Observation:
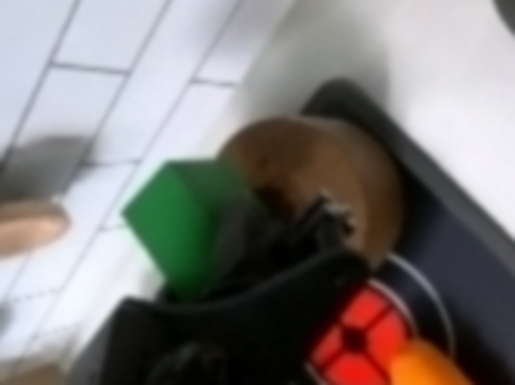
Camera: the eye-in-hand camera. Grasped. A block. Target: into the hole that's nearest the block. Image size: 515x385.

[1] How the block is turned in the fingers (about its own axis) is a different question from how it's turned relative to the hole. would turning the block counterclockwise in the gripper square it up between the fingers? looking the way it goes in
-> yes

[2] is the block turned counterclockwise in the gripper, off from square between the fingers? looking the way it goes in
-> no

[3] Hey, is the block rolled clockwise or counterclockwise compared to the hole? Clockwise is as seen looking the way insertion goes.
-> clockwise

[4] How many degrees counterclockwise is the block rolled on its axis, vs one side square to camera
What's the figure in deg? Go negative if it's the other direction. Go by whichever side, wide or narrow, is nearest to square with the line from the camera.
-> 26.1

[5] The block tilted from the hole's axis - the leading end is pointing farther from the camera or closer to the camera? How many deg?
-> 5.9 degrees farther

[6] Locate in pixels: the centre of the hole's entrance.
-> (276, 214)

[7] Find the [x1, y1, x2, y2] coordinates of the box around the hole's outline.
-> [226, 153, 331, 275]

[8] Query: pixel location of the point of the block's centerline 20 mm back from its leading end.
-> (205, 228)

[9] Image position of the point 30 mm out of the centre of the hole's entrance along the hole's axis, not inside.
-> (232, 225)

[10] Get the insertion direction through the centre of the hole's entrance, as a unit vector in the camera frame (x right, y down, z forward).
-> [0.56, -0.17, 0.81]

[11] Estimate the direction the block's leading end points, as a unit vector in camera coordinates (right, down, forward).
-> [0.47, -0.16, 0.87]

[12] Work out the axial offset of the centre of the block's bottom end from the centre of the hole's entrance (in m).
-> 0.0274

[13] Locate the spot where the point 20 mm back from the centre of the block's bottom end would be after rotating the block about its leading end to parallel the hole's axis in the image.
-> (200, 229)

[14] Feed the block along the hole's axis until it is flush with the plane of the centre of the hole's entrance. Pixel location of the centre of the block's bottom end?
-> (274, 212)
